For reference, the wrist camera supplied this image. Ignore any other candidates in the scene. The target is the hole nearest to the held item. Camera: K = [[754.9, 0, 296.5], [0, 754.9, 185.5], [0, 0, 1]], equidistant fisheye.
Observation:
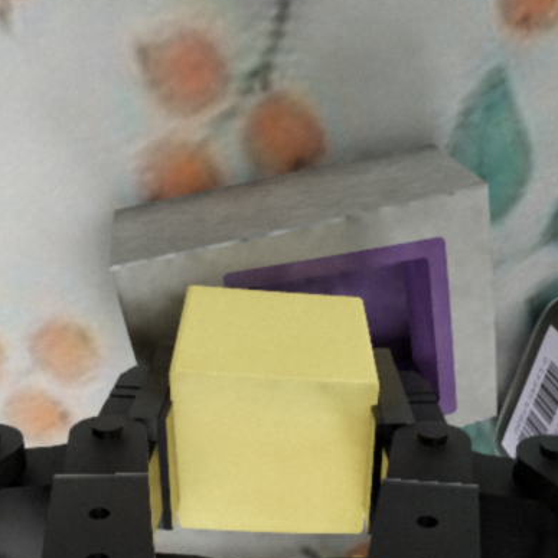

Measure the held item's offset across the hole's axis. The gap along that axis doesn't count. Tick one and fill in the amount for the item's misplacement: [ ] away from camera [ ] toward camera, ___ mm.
Toward camera, 6.9 mm

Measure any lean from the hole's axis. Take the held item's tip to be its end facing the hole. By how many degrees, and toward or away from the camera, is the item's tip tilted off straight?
5 degrees, away from the camera.

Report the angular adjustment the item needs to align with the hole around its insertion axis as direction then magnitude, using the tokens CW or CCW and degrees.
CCW 10

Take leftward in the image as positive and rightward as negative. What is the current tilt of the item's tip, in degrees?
-10°

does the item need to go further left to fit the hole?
no

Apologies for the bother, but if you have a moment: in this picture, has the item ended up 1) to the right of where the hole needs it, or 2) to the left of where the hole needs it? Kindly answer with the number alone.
2

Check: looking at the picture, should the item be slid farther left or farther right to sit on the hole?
Farther right
